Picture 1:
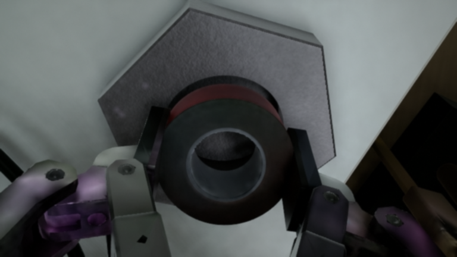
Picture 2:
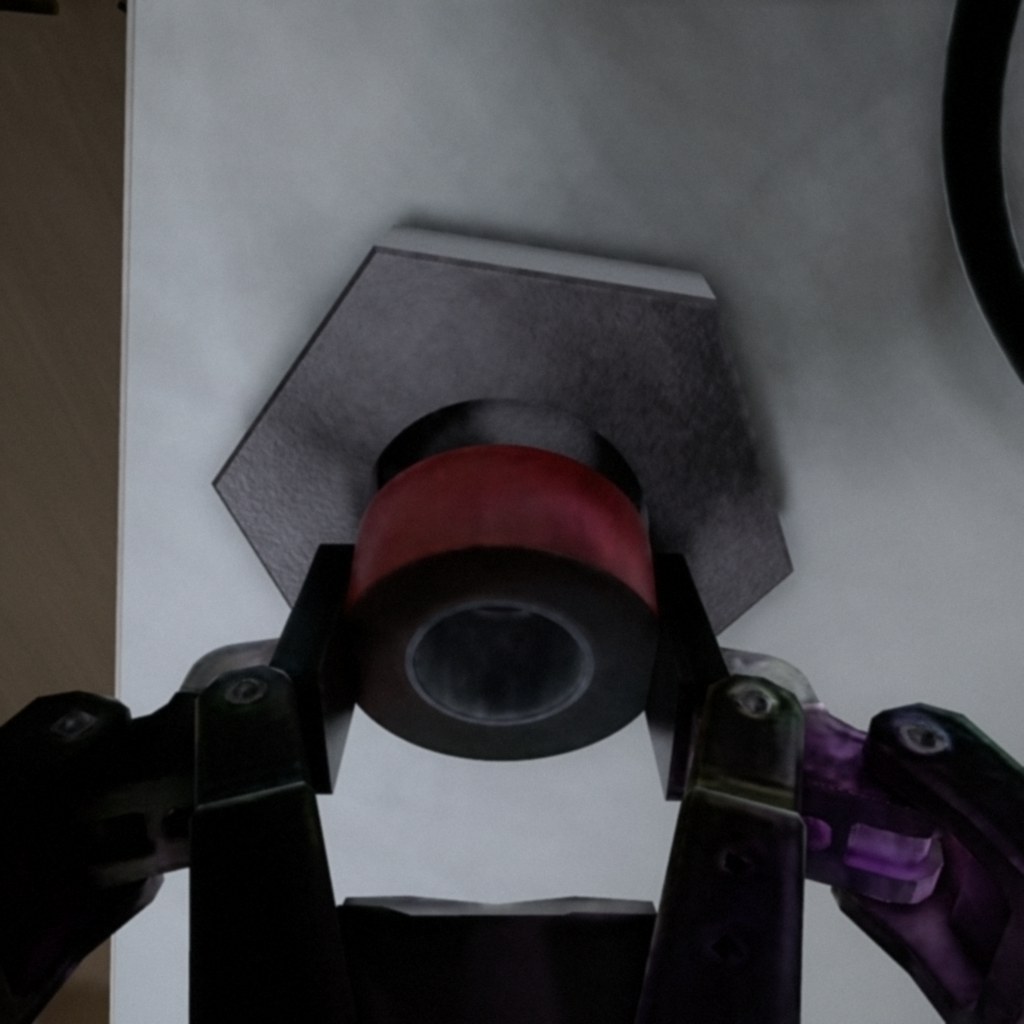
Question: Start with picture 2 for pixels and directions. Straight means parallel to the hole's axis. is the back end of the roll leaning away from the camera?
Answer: yes

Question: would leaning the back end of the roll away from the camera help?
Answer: no

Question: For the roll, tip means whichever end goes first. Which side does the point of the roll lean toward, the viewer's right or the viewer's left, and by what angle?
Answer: The viewer's left, 4°

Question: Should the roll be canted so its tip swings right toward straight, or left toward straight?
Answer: Right
